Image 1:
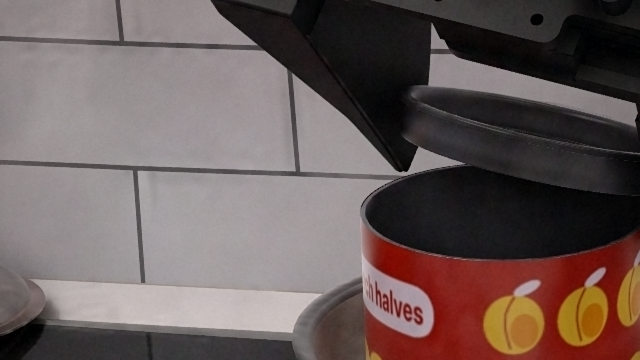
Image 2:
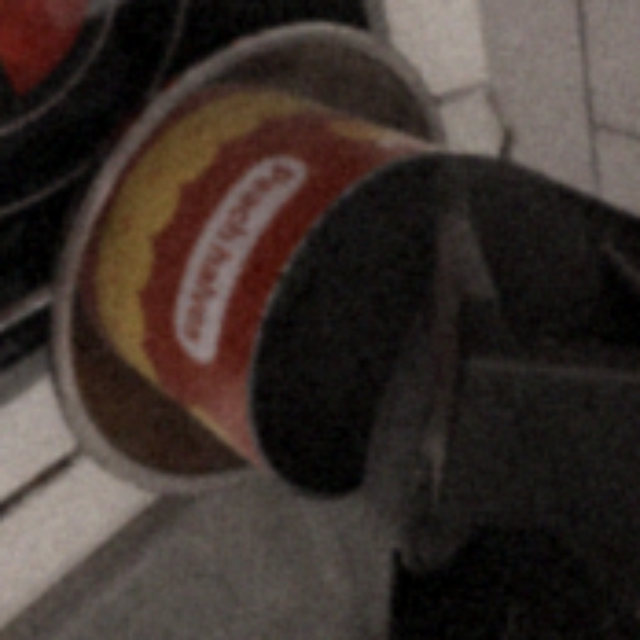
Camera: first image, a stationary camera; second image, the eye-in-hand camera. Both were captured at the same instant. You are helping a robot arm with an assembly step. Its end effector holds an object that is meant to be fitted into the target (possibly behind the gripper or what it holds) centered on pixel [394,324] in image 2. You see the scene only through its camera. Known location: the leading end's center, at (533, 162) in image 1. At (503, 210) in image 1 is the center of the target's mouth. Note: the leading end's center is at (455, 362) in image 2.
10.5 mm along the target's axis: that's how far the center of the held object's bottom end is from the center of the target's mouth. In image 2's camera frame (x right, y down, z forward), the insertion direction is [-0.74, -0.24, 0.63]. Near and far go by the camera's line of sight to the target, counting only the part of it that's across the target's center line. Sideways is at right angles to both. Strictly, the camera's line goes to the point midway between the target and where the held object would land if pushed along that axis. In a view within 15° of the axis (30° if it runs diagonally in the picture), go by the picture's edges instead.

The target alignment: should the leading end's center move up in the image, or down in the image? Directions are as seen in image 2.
up
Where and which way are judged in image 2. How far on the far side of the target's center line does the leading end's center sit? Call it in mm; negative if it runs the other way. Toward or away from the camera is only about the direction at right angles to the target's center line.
+7.1
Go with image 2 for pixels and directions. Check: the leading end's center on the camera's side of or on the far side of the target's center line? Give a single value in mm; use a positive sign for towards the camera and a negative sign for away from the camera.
-7.1
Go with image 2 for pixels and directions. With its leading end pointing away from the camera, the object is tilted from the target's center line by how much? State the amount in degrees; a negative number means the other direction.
-16
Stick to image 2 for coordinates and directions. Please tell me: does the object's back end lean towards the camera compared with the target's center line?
no
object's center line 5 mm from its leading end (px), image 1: (538, 140)
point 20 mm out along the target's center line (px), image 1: (501, 125)
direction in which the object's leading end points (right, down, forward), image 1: [-0.20, 0.97, 0.17]
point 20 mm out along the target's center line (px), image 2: (479, 370)
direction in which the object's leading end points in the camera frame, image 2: [-0.87, -0.30, 0.38]
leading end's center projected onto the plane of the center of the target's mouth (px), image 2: (413, 339)
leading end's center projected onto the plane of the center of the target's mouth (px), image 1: (534, 206)
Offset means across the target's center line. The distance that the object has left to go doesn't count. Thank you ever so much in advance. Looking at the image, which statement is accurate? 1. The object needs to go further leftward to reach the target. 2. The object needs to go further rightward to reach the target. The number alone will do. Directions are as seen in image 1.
1
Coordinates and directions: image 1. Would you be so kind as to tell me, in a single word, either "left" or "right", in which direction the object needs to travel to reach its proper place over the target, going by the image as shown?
left
